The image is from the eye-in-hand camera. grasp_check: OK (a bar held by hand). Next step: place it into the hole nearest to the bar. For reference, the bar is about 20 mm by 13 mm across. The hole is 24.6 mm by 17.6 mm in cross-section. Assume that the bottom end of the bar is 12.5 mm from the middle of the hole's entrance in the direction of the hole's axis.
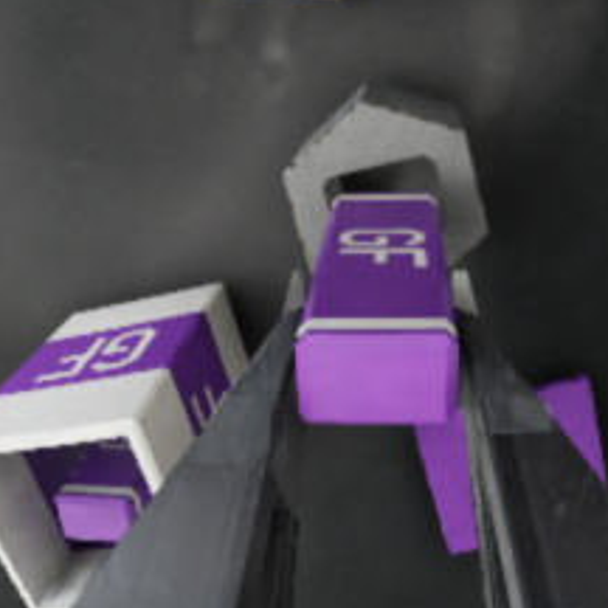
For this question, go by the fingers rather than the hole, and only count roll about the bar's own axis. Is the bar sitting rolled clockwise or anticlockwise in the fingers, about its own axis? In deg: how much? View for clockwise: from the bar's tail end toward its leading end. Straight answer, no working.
1° clockwise

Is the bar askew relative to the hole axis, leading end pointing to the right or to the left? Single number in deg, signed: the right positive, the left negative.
0

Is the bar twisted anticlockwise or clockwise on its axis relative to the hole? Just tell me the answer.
clockwise

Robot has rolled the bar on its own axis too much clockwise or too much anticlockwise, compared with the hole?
clockwise

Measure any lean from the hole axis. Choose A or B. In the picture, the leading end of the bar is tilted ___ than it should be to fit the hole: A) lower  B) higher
B

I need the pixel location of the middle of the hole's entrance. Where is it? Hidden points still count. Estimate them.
[386, 205]

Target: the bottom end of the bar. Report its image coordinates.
[385, 222]

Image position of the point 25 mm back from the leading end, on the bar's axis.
[382, 269]

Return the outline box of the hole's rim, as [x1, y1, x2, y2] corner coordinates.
[320, 152, 451, 256]

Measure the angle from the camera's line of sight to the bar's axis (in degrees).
18

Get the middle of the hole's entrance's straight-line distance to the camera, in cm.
16.9 cm

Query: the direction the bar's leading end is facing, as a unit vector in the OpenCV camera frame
[0.02, -0.25, 0.97]

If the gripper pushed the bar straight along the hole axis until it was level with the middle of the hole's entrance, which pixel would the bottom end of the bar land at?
[386, 206]

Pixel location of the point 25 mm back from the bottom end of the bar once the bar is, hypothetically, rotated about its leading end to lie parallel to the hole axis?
[381, 262]

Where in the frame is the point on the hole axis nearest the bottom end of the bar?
[384, 221]
